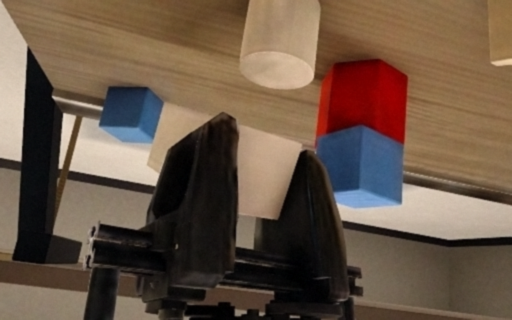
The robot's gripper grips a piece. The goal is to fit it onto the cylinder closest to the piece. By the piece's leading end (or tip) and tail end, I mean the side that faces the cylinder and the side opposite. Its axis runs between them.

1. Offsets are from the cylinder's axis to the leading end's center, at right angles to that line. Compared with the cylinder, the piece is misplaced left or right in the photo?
Left
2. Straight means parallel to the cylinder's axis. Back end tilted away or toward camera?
away
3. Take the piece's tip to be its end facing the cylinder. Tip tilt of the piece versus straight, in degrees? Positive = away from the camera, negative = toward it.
-19°
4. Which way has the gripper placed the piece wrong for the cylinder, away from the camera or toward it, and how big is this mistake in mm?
Away from the camera, 8.3 mm.
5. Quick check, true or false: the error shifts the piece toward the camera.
False
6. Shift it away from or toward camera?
Toward
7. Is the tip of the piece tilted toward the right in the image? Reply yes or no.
yes
